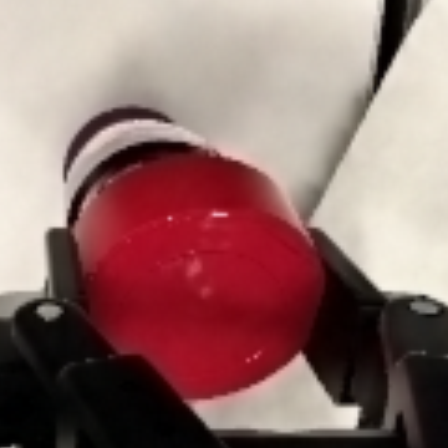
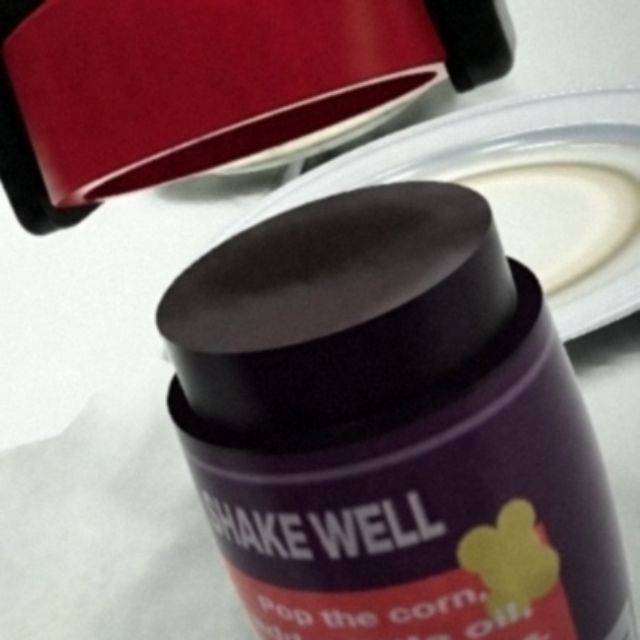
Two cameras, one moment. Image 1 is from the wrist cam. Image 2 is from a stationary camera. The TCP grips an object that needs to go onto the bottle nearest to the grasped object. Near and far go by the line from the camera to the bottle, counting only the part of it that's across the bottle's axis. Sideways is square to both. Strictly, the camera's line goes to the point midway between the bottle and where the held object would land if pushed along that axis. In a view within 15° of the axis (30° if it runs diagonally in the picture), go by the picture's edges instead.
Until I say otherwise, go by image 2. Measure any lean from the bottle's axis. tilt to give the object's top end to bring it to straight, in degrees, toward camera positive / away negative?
+21°

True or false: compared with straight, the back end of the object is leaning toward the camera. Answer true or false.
false

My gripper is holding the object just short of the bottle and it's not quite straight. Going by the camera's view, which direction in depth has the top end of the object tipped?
Away from the camera

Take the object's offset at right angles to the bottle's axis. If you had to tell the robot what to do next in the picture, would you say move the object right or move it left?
I'd say move it right.

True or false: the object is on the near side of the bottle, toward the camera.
True

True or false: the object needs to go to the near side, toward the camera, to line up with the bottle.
False
